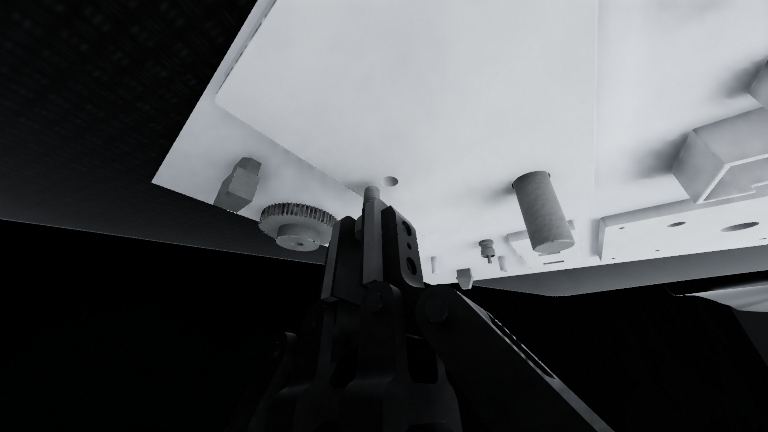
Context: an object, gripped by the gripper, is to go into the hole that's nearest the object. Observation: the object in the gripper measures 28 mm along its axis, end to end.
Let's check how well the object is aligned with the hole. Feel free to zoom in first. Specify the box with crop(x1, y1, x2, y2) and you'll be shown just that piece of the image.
crop(320, 160, 420, 260)
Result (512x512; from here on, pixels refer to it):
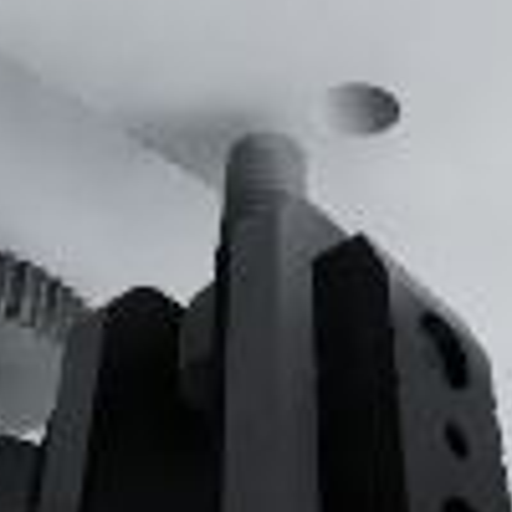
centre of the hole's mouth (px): (355, 112)
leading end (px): (267, 160)
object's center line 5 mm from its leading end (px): (264, 196)
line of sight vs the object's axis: 45 degrees
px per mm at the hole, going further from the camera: 6.0
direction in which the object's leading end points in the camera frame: [0.03, -0.78, 0.63]

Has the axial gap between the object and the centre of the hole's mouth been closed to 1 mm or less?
no
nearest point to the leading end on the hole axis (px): (355, 156)
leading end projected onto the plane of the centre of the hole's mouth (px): (269, 116)

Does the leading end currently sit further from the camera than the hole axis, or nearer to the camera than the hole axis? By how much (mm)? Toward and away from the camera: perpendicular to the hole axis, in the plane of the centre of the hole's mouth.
further, 1 mm

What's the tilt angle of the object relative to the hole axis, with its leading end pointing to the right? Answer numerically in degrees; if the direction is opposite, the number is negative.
1

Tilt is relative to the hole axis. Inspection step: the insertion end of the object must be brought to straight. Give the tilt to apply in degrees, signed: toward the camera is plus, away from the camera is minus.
11°

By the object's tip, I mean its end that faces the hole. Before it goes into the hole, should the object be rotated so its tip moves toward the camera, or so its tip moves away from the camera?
It should be rotated so its tip moves toward the camera.
